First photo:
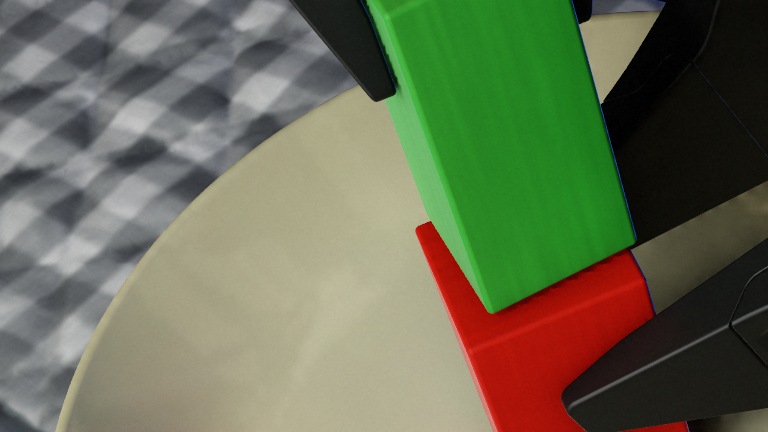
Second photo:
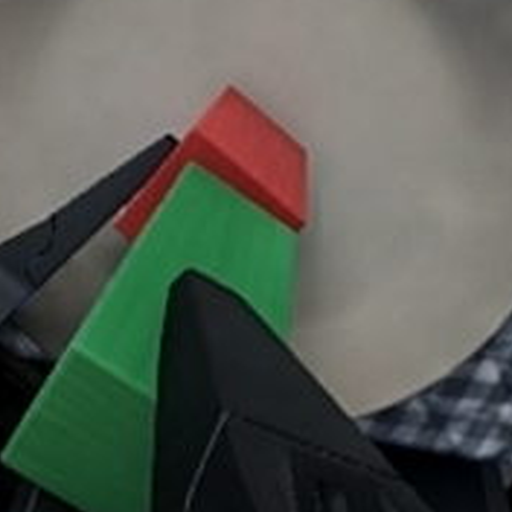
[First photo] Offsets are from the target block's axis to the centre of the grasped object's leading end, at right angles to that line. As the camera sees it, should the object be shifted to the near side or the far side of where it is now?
the near side

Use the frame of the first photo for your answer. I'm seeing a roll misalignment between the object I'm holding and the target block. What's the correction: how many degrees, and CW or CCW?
6° CW

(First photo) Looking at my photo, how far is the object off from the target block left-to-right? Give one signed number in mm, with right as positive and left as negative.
+1.8 mm

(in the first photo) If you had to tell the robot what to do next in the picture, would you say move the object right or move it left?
I'd say move it left.

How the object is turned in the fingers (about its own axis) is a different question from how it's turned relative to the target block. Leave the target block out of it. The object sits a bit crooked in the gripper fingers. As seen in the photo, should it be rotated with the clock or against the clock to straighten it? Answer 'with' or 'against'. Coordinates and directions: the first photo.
with
